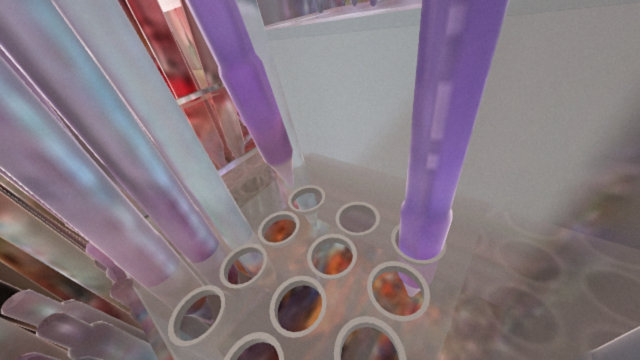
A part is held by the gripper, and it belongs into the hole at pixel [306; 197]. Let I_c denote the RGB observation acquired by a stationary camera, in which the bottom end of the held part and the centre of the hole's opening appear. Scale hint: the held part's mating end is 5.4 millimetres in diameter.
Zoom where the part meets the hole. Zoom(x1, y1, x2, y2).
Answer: zoom(220, 120, 340, 240)
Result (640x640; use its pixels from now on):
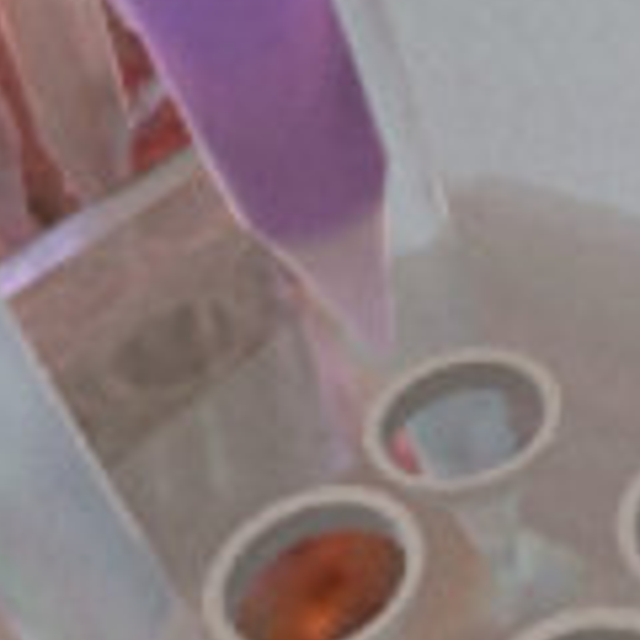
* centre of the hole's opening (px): (461, 414)
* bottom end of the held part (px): (385, 355)
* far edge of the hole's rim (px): (444, 363)
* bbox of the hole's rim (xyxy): [379, 358, 544, 476]
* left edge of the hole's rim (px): (379, 440)
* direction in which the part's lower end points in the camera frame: [0.22, 0.70, 0.68]
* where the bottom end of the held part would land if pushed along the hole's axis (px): (388, 364)
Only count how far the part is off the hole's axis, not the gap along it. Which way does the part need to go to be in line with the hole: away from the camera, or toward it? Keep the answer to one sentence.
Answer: It needs to go toward the camera.
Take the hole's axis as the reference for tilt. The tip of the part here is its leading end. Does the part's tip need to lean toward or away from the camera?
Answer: It needs to lean toward the camera.
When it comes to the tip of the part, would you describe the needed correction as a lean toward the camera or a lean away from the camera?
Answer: Toward
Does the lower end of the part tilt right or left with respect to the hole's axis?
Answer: right
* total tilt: 6°
